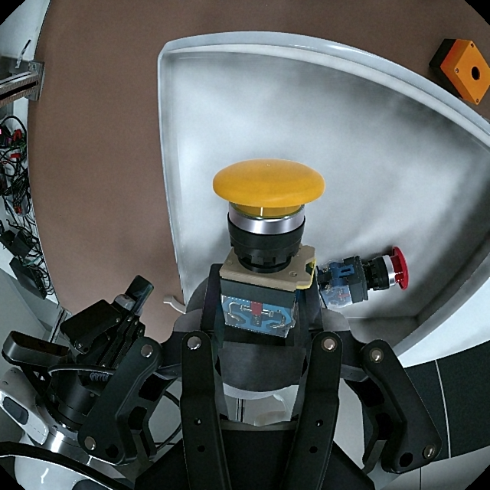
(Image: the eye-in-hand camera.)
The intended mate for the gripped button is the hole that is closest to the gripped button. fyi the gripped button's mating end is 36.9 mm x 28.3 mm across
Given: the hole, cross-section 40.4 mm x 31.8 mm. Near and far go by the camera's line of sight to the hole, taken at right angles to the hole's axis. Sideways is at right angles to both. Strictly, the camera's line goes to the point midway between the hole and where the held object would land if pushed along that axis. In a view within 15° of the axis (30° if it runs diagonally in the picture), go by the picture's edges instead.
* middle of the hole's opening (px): (259, 318)
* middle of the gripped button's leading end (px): (261, 313)
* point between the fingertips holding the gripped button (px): (260, 272)
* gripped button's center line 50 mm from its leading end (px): (265, 238)
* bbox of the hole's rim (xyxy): [220, 291, 294, 346]
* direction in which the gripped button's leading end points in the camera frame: [0.01, 0.81, 0.59]
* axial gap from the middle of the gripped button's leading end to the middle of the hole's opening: 6 mm
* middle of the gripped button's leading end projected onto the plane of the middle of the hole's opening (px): (259, 317)
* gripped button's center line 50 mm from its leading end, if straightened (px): (284, 252)
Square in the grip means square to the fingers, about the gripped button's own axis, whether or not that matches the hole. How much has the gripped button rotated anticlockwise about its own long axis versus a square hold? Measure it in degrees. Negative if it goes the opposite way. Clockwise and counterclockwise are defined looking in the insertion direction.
-12.8
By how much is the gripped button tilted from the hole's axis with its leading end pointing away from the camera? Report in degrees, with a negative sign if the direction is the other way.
-6.1
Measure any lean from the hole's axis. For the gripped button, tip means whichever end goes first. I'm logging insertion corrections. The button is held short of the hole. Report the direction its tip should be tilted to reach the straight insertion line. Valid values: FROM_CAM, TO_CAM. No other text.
FROM_CAM
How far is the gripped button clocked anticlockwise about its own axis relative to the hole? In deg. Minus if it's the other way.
-13.3
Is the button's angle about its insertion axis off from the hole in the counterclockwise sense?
No.
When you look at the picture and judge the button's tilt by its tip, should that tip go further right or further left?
The tip should go further left.
